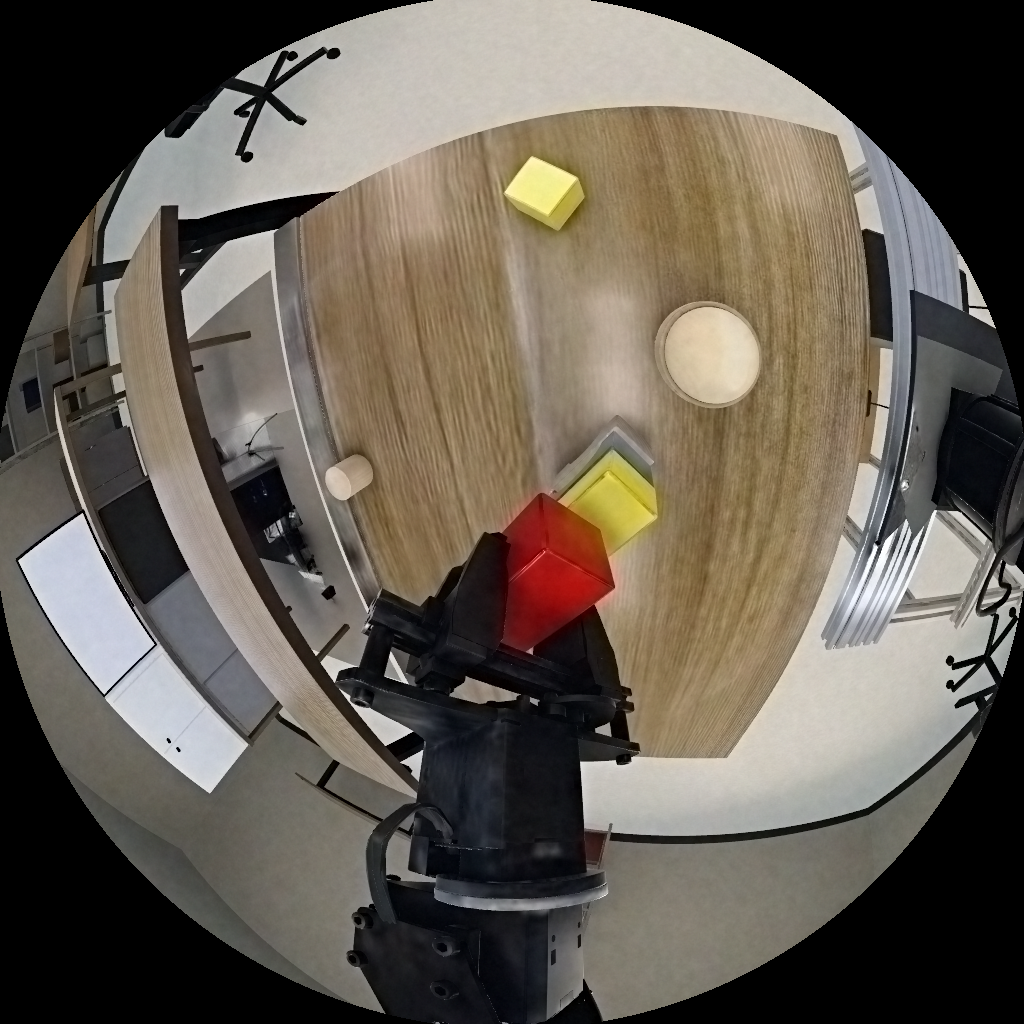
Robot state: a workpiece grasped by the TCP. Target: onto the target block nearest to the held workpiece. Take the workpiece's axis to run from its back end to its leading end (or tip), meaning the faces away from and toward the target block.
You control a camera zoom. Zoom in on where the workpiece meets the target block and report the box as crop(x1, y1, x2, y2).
crop(340, 350, 700, 710)
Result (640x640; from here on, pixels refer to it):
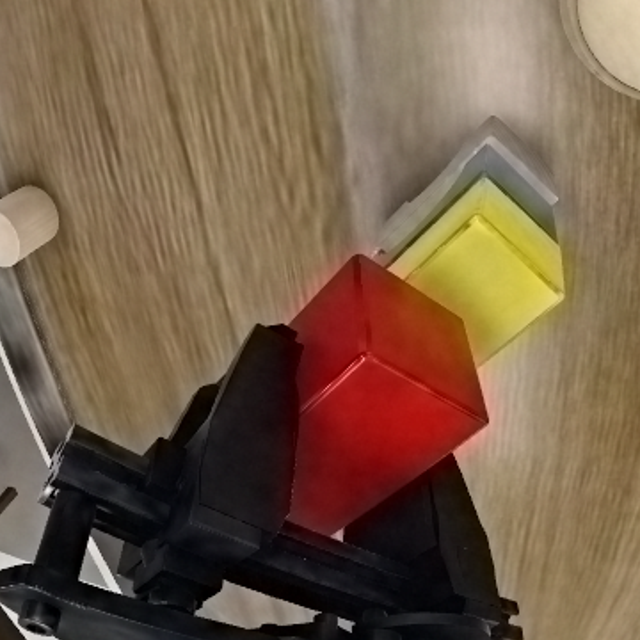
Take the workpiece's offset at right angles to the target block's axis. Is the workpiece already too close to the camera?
No
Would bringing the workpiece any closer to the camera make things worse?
No
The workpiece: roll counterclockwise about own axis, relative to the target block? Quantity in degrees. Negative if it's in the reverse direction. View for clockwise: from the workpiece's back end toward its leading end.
0
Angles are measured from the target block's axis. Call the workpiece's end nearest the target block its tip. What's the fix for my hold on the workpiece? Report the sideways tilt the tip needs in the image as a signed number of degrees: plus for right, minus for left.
17°
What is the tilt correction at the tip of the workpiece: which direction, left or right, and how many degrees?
Right, 17°
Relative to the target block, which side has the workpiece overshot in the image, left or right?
Left
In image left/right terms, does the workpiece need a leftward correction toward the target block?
No
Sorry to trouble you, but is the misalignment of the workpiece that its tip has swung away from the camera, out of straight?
No
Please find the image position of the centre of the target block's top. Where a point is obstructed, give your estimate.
(432, 335)
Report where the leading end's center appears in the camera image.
(326, 370)
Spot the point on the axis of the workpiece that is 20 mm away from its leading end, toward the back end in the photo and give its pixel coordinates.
(326, 435)
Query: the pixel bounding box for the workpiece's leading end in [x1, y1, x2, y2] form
[203, 247, 465, 460]
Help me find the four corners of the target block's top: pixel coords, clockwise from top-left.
(310, 364), (477, 209), (569, 299), (394, 434)
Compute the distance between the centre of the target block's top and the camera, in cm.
15.3 cm
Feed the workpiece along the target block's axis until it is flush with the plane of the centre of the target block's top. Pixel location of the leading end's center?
(341, 338)
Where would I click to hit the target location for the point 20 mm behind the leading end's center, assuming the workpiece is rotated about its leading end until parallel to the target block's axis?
(299, 423)
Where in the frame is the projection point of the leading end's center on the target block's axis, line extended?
(423, 368)
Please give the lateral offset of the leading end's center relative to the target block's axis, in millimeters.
23.0
